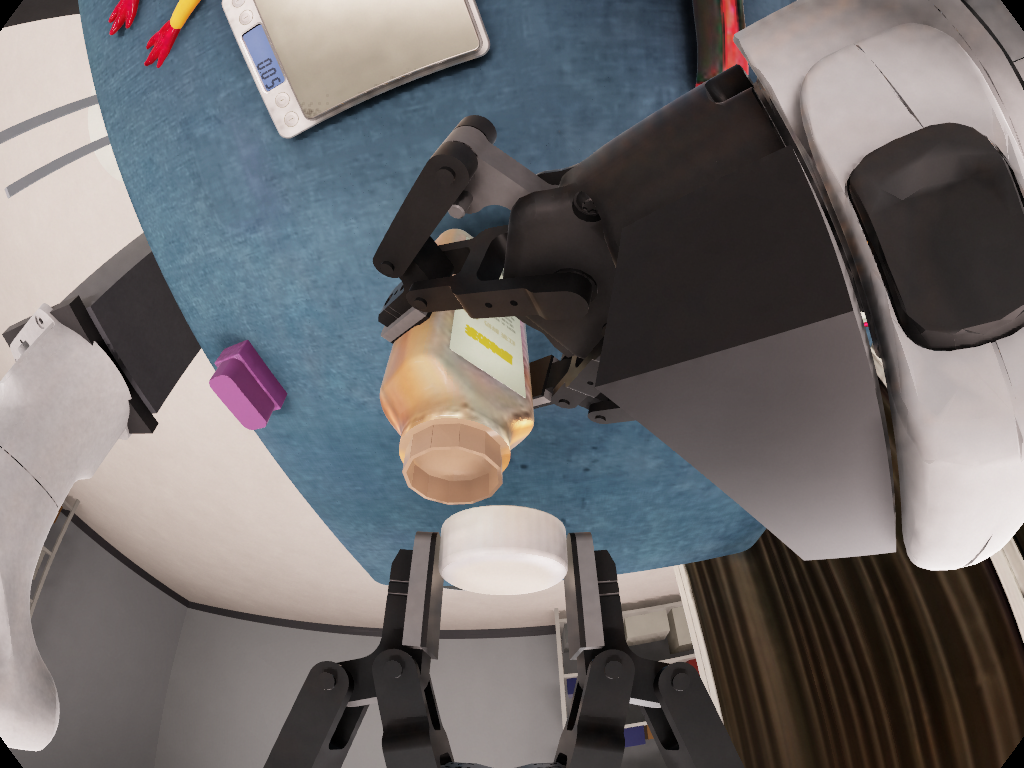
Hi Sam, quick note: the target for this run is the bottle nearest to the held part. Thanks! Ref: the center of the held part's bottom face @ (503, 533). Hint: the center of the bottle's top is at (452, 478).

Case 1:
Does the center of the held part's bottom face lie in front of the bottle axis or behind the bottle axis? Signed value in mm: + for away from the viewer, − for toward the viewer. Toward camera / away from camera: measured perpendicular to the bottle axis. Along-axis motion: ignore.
2.2

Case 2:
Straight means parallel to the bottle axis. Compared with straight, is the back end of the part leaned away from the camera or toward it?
Away from the camera

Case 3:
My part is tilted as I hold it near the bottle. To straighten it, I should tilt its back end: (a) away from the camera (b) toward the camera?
b

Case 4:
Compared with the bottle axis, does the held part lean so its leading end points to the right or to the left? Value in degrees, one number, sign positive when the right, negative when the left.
1

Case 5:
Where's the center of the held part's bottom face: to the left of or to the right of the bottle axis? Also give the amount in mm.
17.6 mm right

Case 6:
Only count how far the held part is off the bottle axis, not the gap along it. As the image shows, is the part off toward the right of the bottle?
Yes
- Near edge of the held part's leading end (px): (507, 503)
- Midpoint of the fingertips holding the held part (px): (503, 559)
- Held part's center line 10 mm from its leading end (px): (503, 561)
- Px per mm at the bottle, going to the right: 2.8
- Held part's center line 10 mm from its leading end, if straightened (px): (503, 561)
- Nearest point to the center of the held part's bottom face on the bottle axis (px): (448, 528)
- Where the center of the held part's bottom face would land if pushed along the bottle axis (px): (502, 483)
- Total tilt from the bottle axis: 3°
